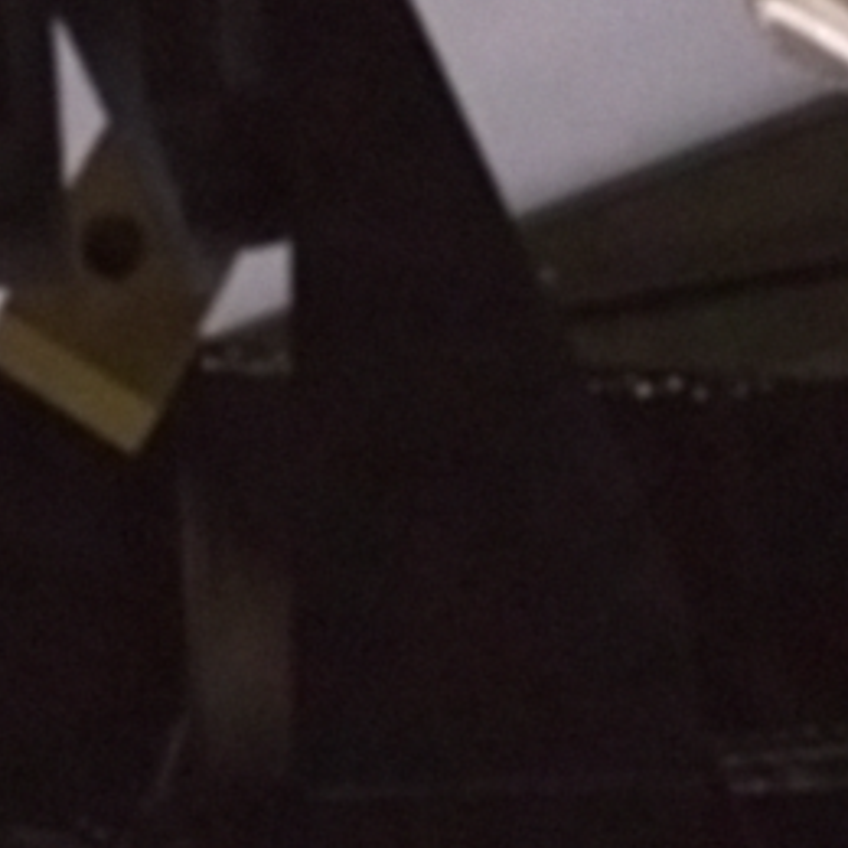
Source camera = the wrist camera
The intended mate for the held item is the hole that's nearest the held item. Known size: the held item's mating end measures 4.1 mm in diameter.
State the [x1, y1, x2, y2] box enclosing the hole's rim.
[80, 210, 145, 279]
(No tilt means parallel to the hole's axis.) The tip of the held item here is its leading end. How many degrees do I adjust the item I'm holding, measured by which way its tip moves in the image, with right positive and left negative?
-10°
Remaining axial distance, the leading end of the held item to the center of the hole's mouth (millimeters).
Hard to tell from nearly end-on: probably 0 to 14 mm. A side view would help.
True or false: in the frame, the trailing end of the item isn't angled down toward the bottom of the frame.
False
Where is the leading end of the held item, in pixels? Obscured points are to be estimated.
(201, 274)
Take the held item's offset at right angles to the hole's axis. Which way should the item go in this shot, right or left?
It should go left.
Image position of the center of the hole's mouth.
(113, 244)
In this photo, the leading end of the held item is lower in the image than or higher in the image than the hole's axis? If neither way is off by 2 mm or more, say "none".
lower
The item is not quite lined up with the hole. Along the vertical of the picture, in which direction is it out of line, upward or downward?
Downward
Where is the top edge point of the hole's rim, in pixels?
(113, 210)
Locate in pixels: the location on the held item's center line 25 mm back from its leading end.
(188, 237)
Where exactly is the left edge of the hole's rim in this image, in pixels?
(80, 243)
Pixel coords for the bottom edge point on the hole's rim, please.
(113, 279)
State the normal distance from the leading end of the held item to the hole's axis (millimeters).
9
